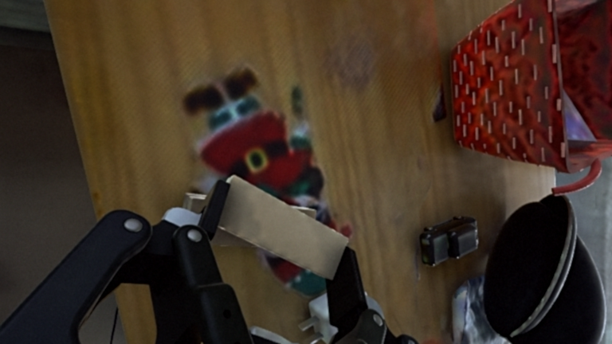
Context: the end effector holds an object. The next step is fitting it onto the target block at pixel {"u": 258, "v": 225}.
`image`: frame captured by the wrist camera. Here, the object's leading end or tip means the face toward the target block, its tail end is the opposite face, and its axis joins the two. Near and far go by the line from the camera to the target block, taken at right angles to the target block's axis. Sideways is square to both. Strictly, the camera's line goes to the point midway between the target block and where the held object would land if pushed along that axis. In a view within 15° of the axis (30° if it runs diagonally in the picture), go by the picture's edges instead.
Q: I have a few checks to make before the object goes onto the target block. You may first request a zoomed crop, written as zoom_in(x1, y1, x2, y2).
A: zoom_in(160, 84, 420, 344)
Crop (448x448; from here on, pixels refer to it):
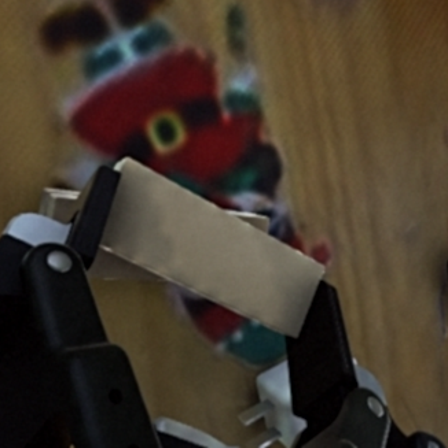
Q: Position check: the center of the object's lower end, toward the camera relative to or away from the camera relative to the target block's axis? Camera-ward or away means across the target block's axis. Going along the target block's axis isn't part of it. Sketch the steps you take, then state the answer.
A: Leading end at (201, 251), target block at (169, 244)
Gap along the axis ≈ 7.3 mm
Pushed straight on, it lands at (193, 247)
Its miss has a component of 22.4 px away from the camera
Scale that way ≈ 2.74 px/mm
Offset = 22.4 / 2.74 = 8.2 mm
So: away
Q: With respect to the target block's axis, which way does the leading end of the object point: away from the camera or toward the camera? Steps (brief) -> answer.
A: Leading end at (201, 251)
10 mm back along its center line: (212, 252)
If it were straight, that would be at (214, 257)
The difference has a component of 3.1 px toward the camera
At about 2.88 px/mm, that's 3.1 / 2.88 = 1.1 mm
Its tail end leans asin(1.1 / 10) = 6° that way, so its leading end points away from the camera
So: away
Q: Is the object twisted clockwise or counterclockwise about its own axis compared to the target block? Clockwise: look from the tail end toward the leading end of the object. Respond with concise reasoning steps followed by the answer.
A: Across its leading end, its midline runs from (184, 287) to (217, 216)
Matched to the target block, that would run from (198, 290) to (204, 213)
So it's rolled about 22° clockwise
So: clockwise
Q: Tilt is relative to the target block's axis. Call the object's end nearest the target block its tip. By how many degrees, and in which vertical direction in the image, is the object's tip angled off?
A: 7° down
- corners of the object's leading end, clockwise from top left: (117, 162), (304, 264), (277, 332), (76, 235)
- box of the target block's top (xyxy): [41, 195, 271, 284]
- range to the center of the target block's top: 17.0 cm
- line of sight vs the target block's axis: 22 deg
